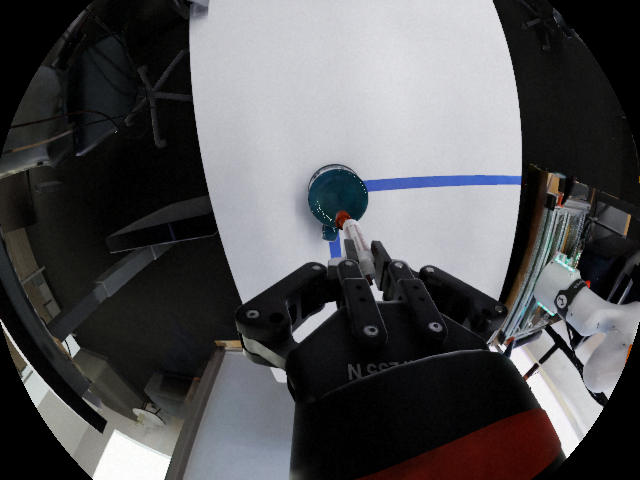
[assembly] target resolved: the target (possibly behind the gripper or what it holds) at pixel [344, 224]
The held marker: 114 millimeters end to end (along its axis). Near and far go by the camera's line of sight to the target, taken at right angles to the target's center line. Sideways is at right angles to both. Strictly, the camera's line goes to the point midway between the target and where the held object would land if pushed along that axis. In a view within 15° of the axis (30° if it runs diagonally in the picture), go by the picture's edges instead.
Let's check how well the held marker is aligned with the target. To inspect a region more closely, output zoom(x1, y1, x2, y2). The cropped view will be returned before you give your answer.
zoom(310, 160, 410, 260)
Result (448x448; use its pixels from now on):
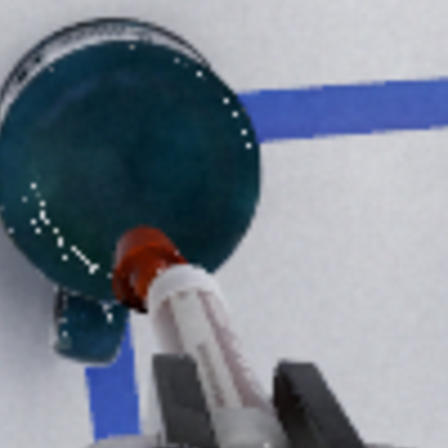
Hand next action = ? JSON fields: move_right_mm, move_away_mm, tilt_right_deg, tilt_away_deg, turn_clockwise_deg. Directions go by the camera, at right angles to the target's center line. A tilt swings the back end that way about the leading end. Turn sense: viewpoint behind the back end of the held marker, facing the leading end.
{"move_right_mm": -5.6, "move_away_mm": -5.0, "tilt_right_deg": 0, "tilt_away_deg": 1, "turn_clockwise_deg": 0}
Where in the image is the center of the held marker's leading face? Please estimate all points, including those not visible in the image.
(183, 300)
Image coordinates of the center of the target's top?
(154, 287)
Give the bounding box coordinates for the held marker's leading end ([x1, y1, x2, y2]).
[146, 264, 220, 335]
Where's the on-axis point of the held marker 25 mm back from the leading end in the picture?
(196, 336)
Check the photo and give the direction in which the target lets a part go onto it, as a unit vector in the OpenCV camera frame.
[0.01, -0.38, 0.93]
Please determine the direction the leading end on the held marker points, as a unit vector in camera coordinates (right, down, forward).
[0.02, -0.36, 0.93]
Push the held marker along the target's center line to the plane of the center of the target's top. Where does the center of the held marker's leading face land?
(182, 298)
